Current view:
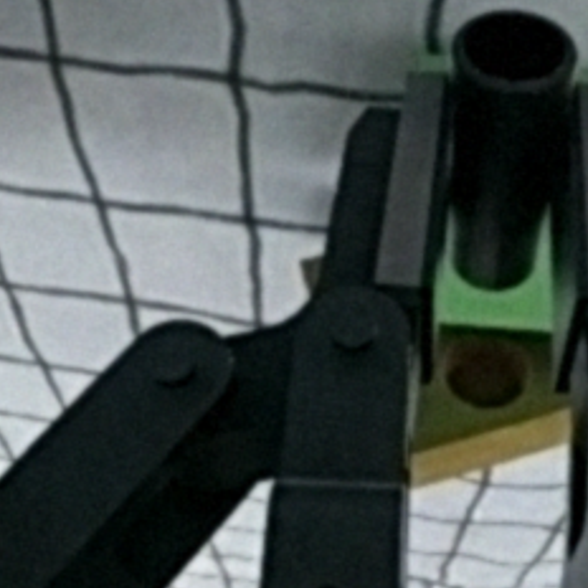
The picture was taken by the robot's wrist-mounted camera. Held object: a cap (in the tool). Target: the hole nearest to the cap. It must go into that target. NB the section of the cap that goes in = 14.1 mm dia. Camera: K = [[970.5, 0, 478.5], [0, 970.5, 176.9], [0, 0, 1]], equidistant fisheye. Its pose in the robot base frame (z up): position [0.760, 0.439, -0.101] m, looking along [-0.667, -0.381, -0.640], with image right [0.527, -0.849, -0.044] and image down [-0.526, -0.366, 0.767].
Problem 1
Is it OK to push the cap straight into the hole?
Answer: No. Tilt the cap's tail end 2 degrees toward the camera, pivoting on its leading end. Shift the cap 0.0014 m right and 0.0045 m away from the camera. Then guide it straight in.
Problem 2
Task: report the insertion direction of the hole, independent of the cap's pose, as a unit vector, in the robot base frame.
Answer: [-0.88, -0.48, 0.00]
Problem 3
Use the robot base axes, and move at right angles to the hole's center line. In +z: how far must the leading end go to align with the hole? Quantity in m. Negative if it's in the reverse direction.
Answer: -0.0043
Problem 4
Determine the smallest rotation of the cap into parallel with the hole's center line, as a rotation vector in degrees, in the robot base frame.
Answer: [1, -2, -1]
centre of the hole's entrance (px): [486, 370]
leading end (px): [493, 258]
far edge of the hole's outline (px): [491, 333]
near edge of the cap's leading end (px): [488, 293]
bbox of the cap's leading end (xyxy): [449, 224, 536, 293]
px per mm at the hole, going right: 5.0
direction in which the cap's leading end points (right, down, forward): [-0.05, 0.67, 0.74]
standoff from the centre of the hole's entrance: 0.0450 m
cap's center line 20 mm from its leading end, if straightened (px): [503, 177]
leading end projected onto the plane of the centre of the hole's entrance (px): [476, 389]
